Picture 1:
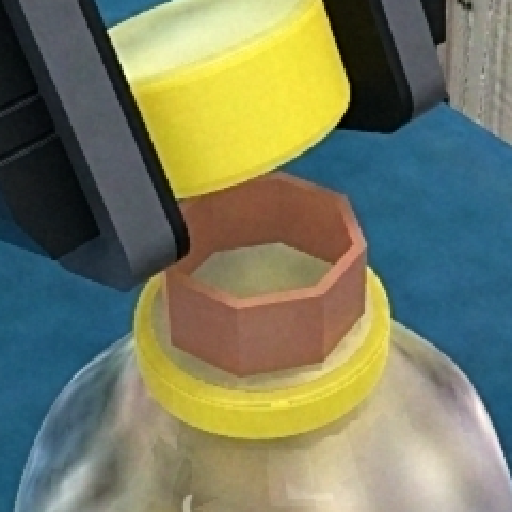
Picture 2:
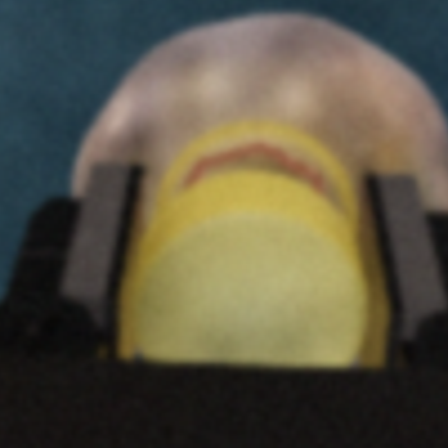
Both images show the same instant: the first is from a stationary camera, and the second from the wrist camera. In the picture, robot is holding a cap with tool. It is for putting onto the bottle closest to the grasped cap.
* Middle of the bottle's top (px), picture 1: (260, 234)
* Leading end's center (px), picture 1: (227, 138)
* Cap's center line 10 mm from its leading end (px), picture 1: (197, 56)
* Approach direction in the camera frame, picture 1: [-0.01, 0.87, 0.49]
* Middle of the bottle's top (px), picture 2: (250, 228)
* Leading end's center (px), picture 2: (248, 270)
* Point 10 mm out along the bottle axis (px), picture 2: (245, 232)
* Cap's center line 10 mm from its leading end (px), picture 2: (249, 304)
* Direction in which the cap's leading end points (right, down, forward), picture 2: [0.00, -0.26, 0.96]
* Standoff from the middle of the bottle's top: 10.8 mm
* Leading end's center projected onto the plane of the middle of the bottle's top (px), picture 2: (253, 263)
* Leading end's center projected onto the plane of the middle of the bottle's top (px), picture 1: (230, 215)

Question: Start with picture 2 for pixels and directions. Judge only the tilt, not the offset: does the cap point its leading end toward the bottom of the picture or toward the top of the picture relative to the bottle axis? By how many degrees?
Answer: 21° up

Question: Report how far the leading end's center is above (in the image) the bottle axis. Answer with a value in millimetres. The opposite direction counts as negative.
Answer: -4.9

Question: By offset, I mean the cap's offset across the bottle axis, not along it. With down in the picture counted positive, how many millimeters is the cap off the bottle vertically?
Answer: 4.9 mm

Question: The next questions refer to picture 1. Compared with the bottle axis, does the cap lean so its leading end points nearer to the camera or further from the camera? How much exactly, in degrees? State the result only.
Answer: 13° nearer
